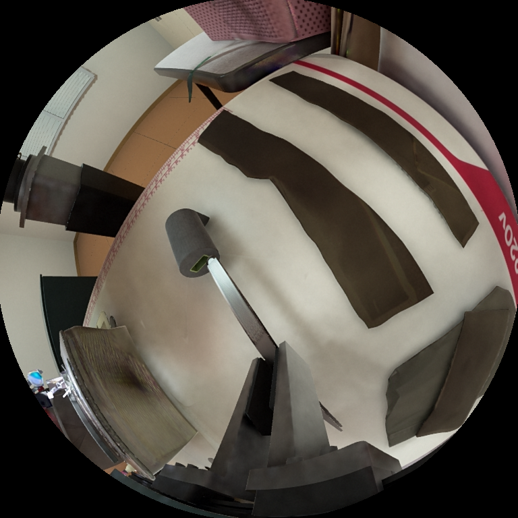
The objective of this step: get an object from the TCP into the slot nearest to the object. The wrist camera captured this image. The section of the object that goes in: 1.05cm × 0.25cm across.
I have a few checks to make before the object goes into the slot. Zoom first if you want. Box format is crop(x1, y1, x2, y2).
crop(150, 230, 260, 340)
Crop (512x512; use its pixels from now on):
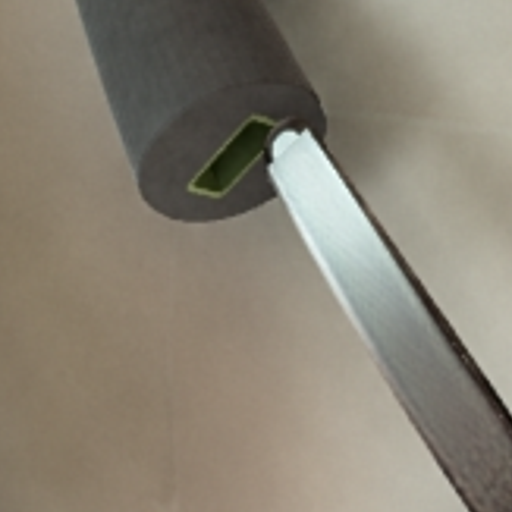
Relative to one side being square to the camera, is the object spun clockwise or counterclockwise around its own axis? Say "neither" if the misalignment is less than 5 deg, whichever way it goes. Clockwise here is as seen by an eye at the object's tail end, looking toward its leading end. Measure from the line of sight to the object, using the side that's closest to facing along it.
Counterclockwise
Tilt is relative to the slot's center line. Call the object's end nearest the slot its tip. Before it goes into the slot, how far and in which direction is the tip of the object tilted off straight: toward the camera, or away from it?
8.3° toward the camera
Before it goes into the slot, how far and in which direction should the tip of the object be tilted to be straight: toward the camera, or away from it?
8.3° away from the camera
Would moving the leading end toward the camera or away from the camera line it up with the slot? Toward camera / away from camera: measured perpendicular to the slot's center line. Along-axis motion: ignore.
Away
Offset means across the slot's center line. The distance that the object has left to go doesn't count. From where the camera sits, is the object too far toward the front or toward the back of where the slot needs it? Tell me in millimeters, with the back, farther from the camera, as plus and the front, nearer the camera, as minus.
-4 mm
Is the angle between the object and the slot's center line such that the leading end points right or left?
Left
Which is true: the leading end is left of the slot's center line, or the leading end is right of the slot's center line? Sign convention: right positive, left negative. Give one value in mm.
7
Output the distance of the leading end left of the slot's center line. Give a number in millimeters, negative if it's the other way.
-7
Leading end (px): x=275, y=125
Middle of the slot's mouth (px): x=235, y=157
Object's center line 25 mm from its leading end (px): x=366, y=269
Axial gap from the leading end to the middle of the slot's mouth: 1 mm
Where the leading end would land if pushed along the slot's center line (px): x=271, y=118
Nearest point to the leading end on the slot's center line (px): x=239, y=164
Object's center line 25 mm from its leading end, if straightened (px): x=351, y=266
